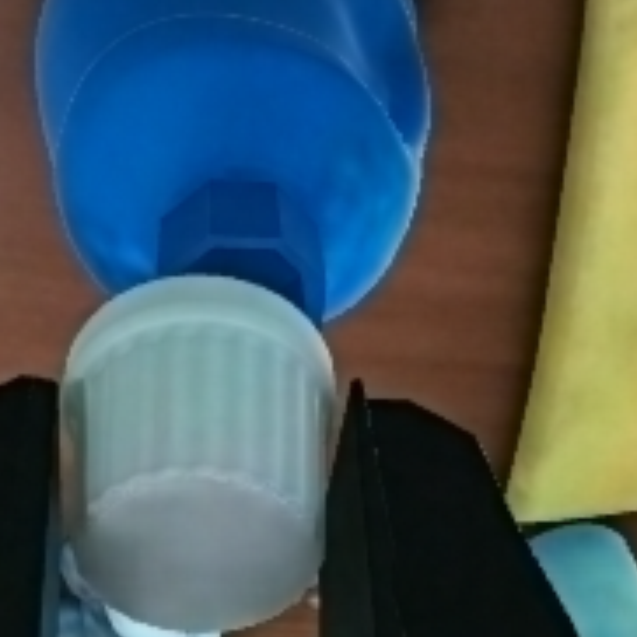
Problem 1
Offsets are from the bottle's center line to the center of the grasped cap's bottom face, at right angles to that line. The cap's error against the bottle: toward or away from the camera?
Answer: Toward
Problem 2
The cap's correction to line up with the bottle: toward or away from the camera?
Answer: Away
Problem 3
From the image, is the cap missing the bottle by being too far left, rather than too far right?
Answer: Yes
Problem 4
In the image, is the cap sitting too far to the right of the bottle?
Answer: No
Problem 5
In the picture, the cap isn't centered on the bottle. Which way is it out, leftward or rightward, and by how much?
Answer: Leftward, 4.3 mm
